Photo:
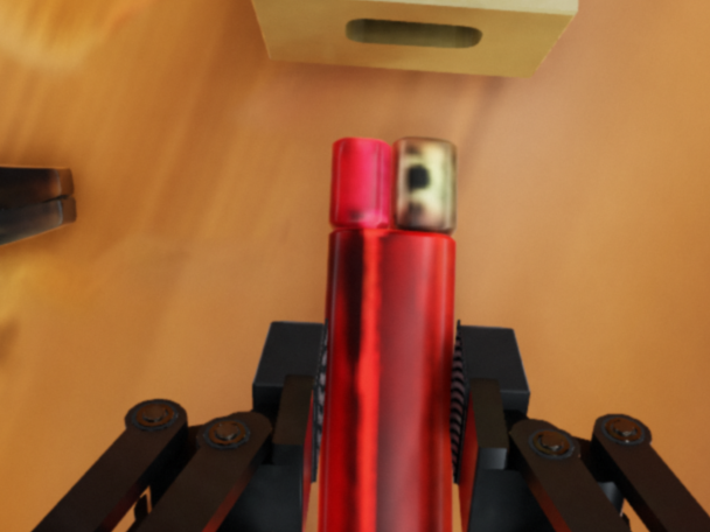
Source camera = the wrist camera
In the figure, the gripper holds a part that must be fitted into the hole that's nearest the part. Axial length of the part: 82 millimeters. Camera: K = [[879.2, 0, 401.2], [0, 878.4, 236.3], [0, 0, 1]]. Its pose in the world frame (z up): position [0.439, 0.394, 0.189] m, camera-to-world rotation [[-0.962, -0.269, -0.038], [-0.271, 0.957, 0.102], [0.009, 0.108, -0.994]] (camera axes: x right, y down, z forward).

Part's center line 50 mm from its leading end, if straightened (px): (377, 442)
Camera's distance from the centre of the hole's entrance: 15.2 cm
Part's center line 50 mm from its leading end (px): (384, 444)
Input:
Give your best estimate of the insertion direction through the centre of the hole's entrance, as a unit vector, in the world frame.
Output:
[0.21, -0.95, -0.21]
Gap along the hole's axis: 0.018 m
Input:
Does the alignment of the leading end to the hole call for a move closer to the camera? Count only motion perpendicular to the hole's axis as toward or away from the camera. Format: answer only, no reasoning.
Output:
Yes
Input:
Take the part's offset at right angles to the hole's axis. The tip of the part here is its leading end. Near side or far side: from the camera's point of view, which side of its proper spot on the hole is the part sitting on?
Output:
Far side
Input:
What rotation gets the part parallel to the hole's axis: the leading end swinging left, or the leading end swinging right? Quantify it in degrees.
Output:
Right, 1°
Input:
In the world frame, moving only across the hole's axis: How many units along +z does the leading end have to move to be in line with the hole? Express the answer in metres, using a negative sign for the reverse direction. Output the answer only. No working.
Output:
+0.002
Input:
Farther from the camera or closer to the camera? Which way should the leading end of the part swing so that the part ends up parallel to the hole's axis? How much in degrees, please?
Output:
Closer, 4°
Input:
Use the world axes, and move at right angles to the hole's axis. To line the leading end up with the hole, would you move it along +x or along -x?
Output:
-x
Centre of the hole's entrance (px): (413, 34)
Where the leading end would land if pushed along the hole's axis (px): (401, 38)
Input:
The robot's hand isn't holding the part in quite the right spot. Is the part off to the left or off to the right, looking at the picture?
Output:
It's off to the left.
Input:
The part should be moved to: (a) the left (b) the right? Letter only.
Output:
b
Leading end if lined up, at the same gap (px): (407, 138)
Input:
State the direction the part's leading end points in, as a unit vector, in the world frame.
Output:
[0.23, -0.93, -0.28]
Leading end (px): (395, 140)
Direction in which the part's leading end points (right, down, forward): [0.03, -0.98, 0.18]
